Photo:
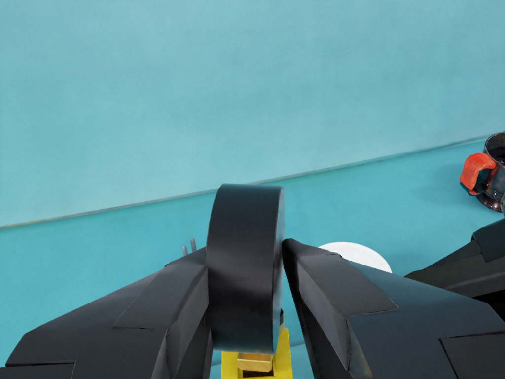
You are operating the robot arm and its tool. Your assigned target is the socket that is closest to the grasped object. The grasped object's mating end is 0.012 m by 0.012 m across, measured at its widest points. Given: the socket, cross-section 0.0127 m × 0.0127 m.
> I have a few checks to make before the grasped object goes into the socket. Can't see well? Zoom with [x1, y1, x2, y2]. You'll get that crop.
[200, 259, 320, 379]
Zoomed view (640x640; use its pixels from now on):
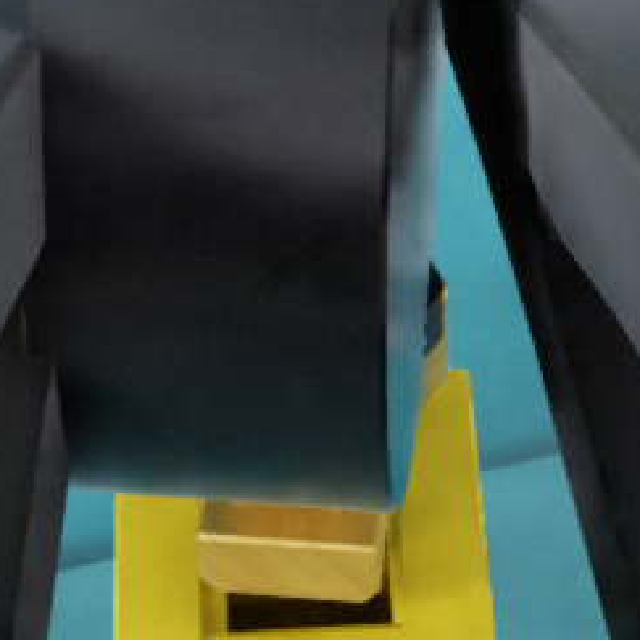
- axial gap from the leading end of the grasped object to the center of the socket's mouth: 0.0042 m

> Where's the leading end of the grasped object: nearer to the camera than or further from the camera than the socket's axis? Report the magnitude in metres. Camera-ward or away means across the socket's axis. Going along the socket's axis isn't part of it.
nearer, 0.0019 m

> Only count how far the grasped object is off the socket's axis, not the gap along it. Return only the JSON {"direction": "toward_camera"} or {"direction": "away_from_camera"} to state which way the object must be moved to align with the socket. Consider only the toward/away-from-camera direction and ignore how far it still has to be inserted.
{"direction": "away_from_camera"}
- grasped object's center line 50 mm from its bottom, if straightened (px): (259, 69)

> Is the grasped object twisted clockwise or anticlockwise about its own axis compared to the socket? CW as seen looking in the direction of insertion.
clockwise
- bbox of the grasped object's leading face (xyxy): [211, 455, 387, 611]
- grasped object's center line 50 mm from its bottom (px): (265, 47)
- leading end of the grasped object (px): (301, 531)

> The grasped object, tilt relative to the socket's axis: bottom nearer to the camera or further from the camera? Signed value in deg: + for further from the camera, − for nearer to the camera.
-2

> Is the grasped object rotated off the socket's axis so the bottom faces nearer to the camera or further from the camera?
nearer
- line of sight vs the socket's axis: 30°
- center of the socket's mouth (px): (299, 538)
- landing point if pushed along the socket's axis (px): (303, 563)
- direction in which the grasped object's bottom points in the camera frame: [0.05, 0.76, 0.65]

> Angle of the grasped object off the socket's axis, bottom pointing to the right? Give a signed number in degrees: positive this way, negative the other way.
-1

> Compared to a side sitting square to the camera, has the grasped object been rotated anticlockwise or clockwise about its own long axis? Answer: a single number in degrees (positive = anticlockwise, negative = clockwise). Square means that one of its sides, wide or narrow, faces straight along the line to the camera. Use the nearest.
-10

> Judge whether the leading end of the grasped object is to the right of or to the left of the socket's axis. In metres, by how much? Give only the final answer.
right, 0.0001 m
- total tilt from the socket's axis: 2°
